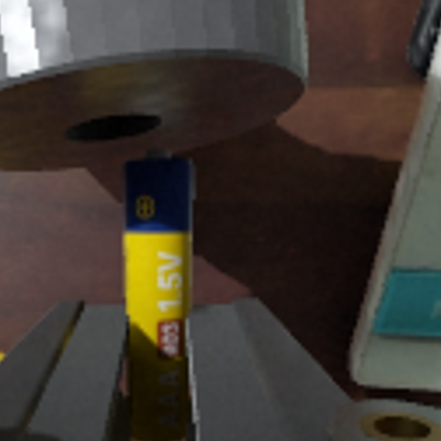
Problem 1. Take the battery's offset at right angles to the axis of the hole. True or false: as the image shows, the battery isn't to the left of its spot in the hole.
True
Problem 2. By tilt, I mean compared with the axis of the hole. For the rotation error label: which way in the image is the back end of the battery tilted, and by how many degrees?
Left, 7°
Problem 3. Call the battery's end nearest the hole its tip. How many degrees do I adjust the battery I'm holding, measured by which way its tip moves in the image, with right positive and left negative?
-7°
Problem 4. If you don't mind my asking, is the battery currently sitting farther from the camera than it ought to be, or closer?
farther
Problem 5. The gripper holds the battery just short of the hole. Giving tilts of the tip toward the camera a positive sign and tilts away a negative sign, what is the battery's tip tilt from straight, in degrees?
+7°
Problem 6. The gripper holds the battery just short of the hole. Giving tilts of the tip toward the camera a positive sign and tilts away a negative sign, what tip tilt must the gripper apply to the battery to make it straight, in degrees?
-7°
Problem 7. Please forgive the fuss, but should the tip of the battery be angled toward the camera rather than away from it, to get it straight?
No
